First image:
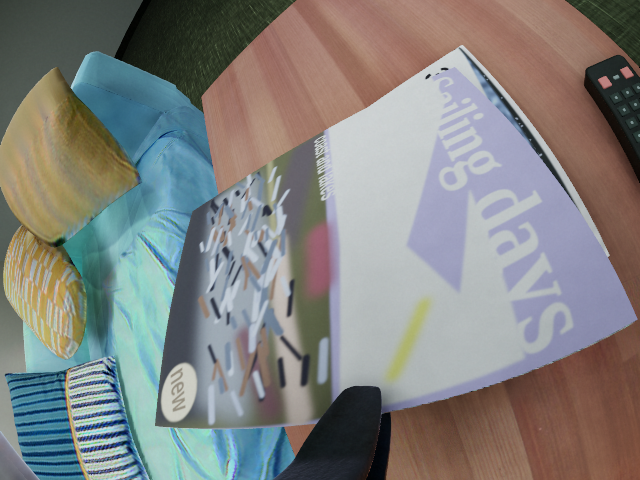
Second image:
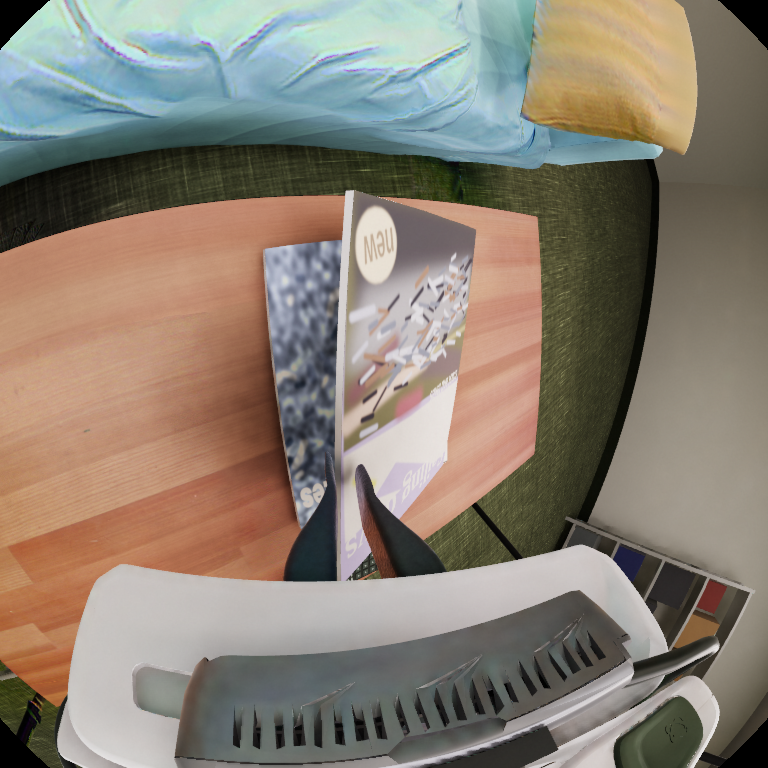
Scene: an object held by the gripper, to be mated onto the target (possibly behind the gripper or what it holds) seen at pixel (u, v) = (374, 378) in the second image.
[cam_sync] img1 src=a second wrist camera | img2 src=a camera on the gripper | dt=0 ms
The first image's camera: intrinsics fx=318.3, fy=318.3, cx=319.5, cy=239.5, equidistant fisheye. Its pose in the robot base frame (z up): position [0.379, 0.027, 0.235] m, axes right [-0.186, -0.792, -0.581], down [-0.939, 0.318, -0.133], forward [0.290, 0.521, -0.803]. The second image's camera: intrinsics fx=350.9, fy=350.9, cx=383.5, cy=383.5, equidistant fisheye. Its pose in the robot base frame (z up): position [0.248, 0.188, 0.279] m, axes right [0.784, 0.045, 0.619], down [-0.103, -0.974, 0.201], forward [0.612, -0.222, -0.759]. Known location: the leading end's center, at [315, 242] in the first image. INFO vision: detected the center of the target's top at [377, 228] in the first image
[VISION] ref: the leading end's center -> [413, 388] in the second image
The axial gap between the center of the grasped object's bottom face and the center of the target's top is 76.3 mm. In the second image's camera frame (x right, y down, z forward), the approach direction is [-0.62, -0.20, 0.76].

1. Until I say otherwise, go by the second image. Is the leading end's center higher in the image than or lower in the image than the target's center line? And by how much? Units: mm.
higher, 1.7 mm
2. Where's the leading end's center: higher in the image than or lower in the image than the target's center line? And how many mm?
higher, 1.7 mm
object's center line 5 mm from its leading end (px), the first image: [310, 238]
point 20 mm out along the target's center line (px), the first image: [365, 224]
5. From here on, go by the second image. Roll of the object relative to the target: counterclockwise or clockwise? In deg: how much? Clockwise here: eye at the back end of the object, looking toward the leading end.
clockwise, 2 degrees
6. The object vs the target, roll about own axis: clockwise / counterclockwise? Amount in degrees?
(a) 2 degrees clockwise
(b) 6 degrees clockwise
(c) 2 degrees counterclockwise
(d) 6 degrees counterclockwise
a
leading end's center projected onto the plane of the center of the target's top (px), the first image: [373, 254]
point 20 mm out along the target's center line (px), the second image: [386, 382]
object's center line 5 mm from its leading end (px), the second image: [419, 390]
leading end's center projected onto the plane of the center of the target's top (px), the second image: [358, 371]
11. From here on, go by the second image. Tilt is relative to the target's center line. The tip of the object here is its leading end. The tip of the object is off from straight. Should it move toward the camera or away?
away
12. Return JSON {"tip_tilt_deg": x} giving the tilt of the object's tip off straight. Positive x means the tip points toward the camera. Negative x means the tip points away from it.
{"tip_tilt_deg": 23}
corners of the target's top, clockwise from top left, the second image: [251, 237], [440, 234], [447, 460], [303, 534]
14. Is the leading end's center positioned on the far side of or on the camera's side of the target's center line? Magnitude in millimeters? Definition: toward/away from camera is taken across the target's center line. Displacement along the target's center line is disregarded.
camera's side, 20.6 mm
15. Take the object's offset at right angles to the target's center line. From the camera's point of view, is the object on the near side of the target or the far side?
The near side.
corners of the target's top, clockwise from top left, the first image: [238, 206], [458, 47], [606, 272], [289, 395]
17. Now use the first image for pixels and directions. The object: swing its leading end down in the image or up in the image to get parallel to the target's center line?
up
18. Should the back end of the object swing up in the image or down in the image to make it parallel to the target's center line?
down
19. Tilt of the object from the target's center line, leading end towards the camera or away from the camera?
towards
